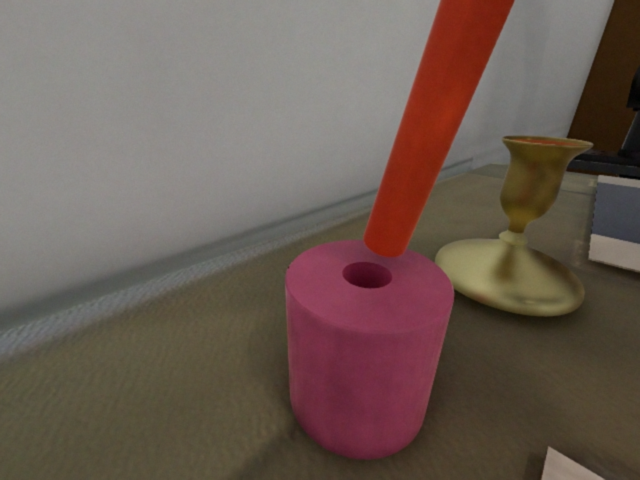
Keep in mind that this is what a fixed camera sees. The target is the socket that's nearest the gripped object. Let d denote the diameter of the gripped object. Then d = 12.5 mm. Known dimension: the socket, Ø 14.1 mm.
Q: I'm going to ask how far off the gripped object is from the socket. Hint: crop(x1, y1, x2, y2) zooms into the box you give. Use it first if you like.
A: crop(230, 60, 510, 340)
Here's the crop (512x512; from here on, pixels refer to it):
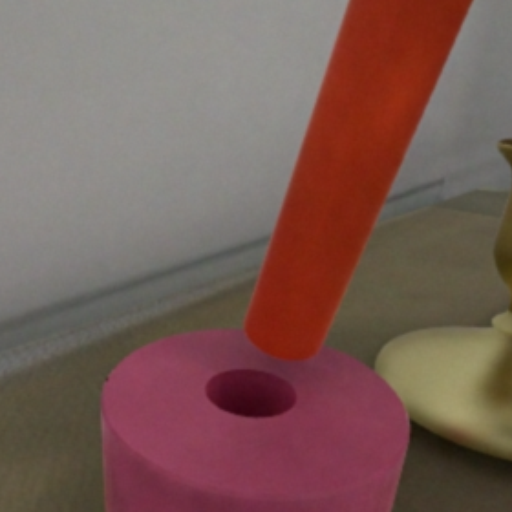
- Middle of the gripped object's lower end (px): (280, 337)
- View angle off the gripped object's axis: 56°
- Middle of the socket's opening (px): (250, 391)
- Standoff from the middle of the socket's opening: 7 mm

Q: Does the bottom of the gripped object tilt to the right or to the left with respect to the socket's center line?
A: Left
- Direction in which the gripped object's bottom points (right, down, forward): [-0.17, 0.79, 0.59]
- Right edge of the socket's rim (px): (296, 397)
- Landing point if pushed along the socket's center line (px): (276, 375)
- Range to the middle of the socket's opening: 8.7 cm

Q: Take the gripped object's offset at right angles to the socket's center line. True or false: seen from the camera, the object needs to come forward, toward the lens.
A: True

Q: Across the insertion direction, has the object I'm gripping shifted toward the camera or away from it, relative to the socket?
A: It has shifted away from the camera.

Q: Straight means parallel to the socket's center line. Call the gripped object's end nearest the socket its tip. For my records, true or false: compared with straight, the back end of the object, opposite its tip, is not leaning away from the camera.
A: True
